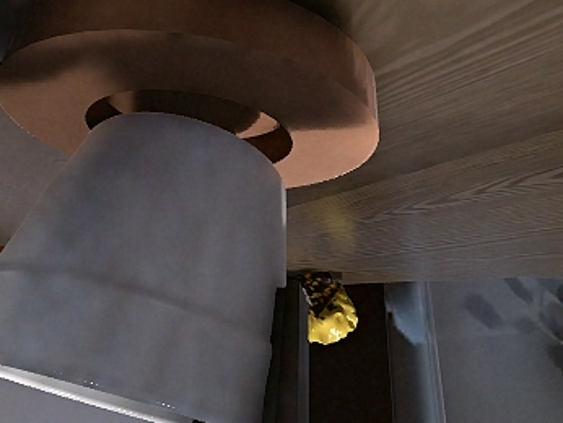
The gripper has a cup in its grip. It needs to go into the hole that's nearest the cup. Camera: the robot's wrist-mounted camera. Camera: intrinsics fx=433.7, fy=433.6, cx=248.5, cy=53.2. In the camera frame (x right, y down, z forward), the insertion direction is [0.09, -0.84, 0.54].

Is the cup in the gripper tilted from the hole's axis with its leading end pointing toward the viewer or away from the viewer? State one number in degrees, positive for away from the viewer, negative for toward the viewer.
+10

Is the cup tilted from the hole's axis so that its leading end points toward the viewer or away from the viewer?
away

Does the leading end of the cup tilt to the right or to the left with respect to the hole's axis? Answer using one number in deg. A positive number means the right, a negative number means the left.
+8

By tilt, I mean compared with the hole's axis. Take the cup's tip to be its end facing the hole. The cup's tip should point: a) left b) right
a

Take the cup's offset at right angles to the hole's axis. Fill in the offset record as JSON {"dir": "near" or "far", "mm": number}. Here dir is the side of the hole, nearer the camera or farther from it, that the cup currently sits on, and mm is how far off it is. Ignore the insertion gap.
{"dir": "near", "mm": 4}

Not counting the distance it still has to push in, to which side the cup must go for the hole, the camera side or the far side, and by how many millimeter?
To the far side, 4 mm.

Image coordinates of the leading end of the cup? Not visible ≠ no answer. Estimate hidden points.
[186, 169]

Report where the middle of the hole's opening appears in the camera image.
[190, 138]

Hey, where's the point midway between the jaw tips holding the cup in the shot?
[266, 296]

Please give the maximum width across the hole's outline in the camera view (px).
209 px

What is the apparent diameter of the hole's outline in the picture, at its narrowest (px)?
77 px

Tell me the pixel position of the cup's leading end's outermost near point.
[199, 116]

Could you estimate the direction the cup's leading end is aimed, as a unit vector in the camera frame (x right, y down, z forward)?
[0.20, -0.71, 0.68]

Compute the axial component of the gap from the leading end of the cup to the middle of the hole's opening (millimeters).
13 mm

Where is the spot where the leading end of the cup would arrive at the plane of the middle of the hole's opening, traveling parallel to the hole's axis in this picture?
[192, 134]
